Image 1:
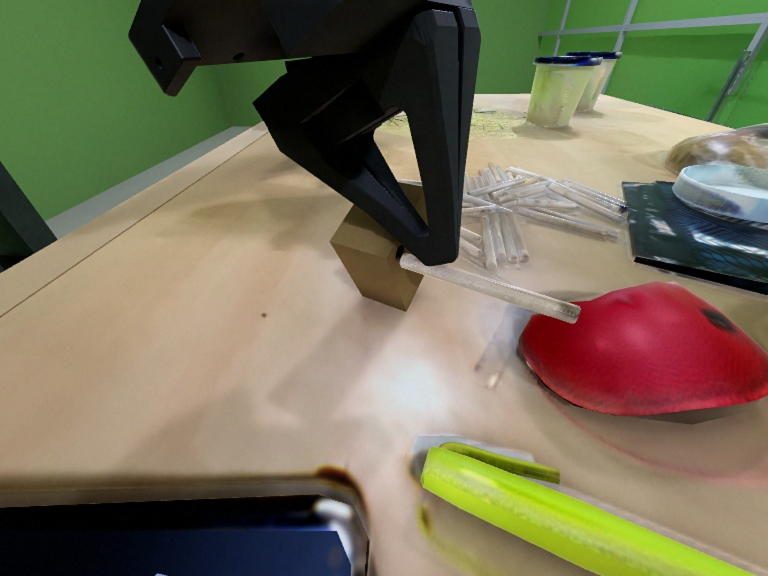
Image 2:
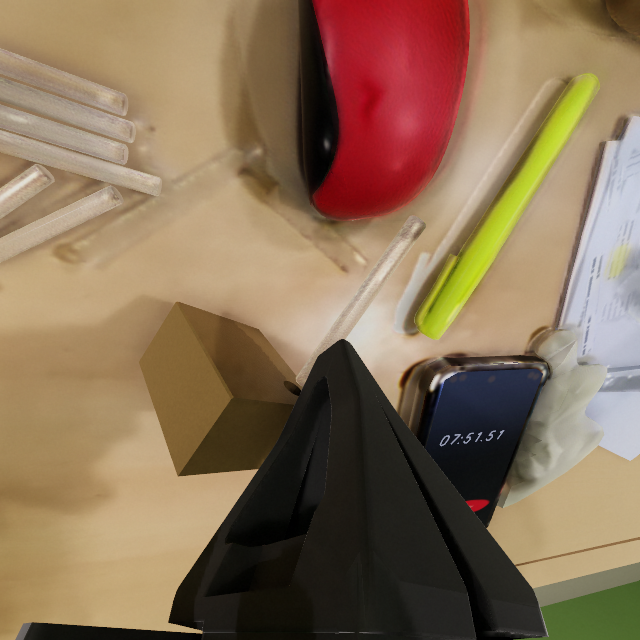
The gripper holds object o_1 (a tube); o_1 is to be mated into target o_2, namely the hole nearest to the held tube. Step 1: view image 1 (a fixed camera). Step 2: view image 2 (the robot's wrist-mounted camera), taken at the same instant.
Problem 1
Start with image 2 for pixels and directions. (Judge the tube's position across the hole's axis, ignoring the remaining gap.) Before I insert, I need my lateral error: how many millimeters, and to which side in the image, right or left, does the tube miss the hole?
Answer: 1.7 mm, right

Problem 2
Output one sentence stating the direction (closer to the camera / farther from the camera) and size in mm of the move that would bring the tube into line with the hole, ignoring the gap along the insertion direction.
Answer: Move it 2.0 mm closer to the camera.

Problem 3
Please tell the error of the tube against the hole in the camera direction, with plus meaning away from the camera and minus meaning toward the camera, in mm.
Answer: +2.0 mm

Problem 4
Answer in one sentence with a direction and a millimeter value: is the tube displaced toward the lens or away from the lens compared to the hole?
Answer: It is displaced 2.0 mm away from the lens.
